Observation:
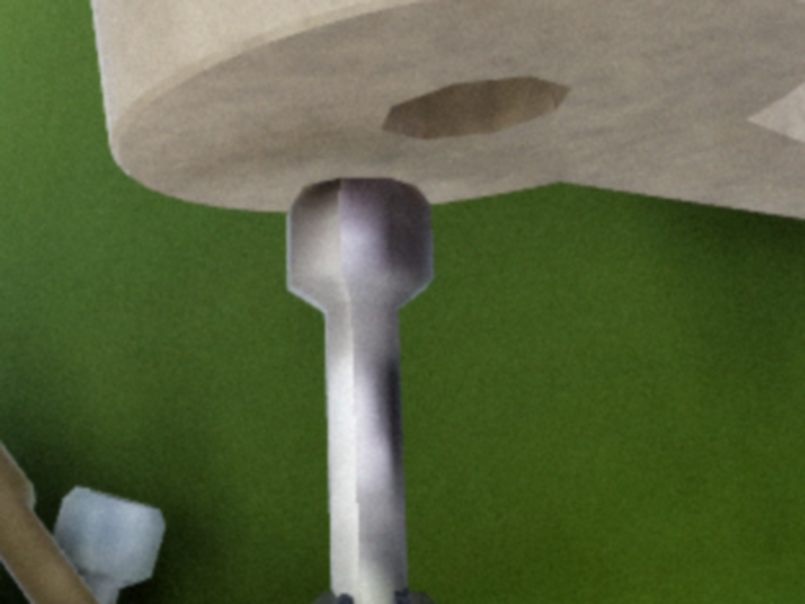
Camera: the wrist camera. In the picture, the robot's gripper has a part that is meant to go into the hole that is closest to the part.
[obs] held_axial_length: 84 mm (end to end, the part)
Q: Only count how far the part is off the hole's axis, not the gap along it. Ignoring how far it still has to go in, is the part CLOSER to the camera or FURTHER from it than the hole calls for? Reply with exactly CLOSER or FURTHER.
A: CLOSER

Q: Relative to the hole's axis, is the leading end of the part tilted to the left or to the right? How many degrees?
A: 7° right

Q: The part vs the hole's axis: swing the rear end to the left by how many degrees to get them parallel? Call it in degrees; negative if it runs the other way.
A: -7
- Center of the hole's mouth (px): (475, 108)
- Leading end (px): (357, 191)
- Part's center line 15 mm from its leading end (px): (363, 390)
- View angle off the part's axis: 76°
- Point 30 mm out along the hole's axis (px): (541, 497)
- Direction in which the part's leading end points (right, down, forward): [-0.03, -0.96, 0.27]
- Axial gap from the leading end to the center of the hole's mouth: 5.6 mm
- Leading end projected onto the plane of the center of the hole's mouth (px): (346, 120)
